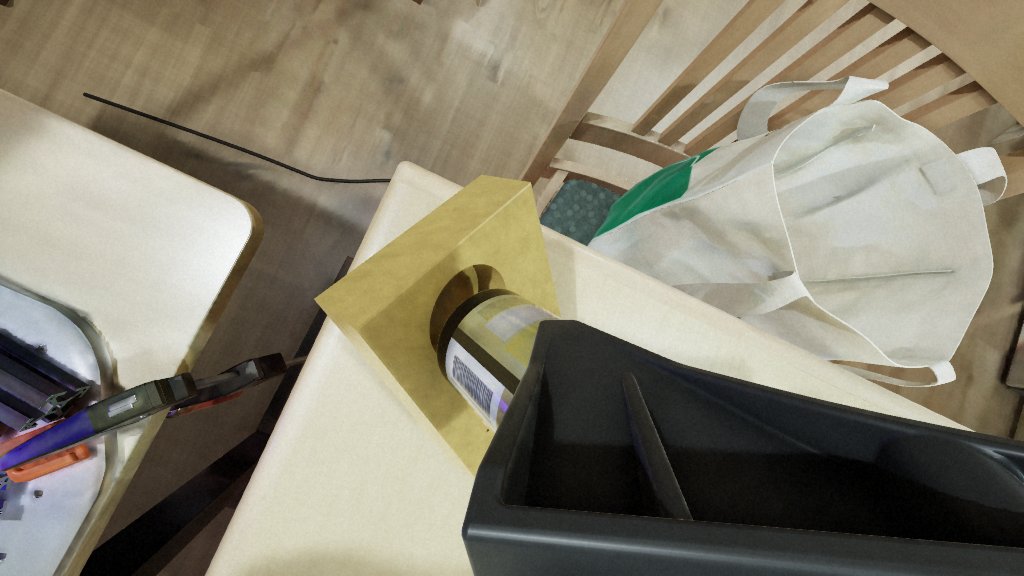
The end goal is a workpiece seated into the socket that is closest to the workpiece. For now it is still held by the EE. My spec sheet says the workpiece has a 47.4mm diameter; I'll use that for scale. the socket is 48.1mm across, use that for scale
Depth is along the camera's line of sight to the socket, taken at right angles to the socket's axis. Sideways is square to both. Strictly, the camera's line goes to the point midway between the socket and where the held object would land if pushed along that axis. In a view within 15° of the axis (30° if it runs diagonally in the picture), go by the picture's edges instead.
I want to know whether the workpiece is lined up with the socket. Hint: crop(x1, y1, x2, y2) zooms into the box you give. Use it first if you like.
crop(360, 200, 590, 430)
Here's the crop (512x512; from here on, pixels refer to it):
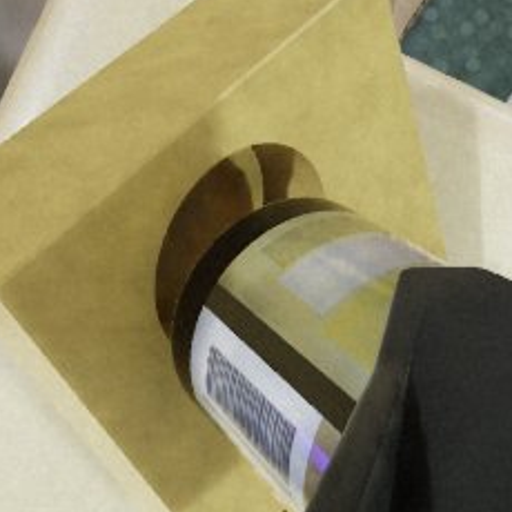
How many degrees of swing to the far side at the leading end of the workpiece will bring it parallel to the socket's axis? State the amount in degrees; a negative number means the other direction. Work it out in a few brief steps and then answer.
Leading end at (277, 306)
20 mm back along its center line: (334, 353)
If it were straight, that would be at (354, 347)
The difference has a component of 12.7 px to the near side
At about 2.94 px/mm, that's 12.7 / 2.94 = 4.3 mm
Its tail end leans asin(4.3 / 20) = 12° that way, so its leading end points to the far side
So: -12
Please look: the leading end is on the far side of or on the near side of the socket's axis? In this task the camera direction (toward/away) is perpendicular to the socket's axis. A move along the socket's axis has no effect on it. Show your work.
Leading end at (277, 306), socket at (249, 254)
Gap along the axis ≈ 13.9 mm
Pushed straight in, it lands at (229, 281)
Its miss has a component of 4.6 px to the near side
Scale that way ≈ 3.15 px/mm
Offset = 4.6 / 3.15 = 1.5 mm
So: Near side
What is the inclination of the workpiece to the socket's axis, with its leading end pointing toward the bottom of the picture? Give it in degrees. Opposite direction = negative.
-7
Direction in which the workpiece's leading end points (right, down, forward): [-0.57, -0.31, 0.76]
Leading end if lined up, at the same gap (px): (296, 277)
